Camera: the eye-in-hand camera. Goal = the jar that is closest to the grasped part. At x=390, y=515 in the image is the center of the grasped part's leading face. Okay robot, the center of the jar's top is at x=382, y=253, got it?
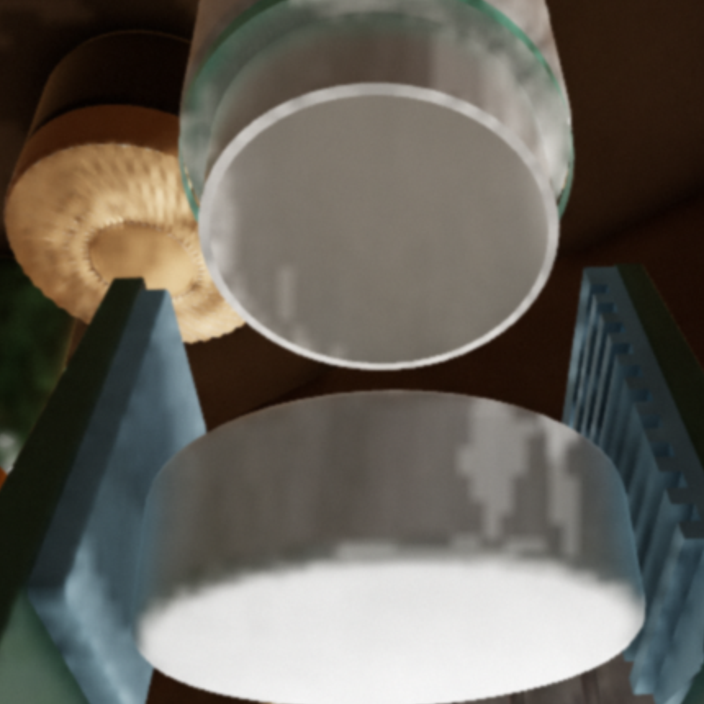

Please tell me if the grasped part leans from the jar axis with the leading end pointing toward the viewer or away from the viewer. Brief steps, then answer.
Leading end at x=390, y=515
10 mm back along its center line: x=392, y=601
If it were straight, that would be at x=392, y=599
The difference has a component of 3.2 px away from the viewer
At about 4.01 px/mm, that's 3.2 / 4.01 = 0.8 mm
Its tail end leans asin(0.8 / 10) = 5° that way, so its leading end points toward the viewer
Final answer: Toward

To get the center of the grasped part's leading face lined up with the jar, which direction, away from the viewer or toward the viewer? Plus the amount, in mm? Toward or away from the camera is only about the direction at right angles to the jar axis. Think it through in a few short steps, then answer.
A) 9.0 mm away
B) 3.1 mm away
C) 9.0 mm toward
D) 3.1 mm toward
Leading end at x=390, y=515, jar at x=382, y=253
Gap along the axis ≈ 31.6 mm
Pushed straight on, it lands at x=384, y=306
Its miss has a component of 53.7 px away from the viewer
Scale that way ≈ 5.97 px/mm
Offset = 53.7 / 5.97 = 9.0 mm
Final answer: C
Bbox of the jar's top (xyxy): [197, 82, 559, 369]
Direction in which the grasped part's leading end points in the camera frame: [-0.05, -0.89, 0.46]
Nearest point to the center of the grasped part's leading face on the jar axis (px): x=387, y=470
